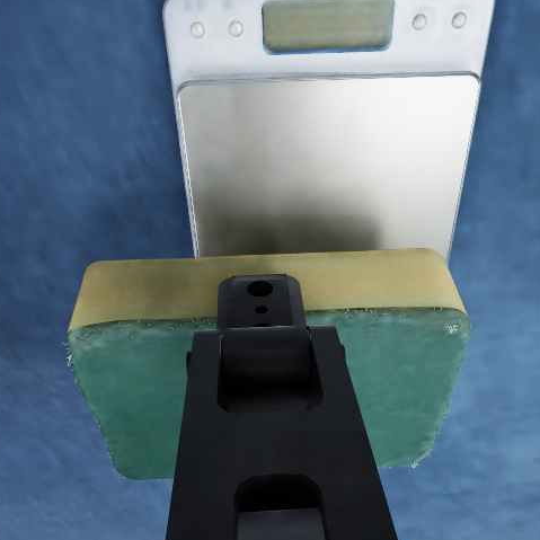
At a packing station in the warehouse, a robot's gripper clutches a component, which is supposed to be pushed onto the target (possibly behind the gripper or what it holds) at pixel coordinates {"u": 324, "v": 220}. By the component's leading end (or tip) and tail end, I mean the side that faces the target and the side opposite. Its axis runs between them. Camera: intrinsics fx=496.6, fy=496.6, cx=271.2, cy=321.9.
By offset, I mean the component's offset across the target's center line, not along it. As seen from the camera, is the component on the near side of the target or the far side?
far
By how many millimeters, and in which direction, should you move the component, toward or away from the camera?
24.9 mm toward the camera
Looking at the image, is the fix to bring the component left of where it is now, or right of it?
The fix is to bring it right.
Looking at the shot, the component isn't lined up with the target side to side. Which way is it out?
Left
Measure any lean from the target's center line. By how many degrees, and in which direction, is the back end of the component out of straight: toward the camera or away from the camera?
6°, away from the camera
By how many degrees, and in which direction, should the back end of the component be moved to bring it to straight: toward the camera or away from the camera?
6°, toward the camera
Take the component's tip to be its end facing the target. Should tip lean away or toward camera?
away
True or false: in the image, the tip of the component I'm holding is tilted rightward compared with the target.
False
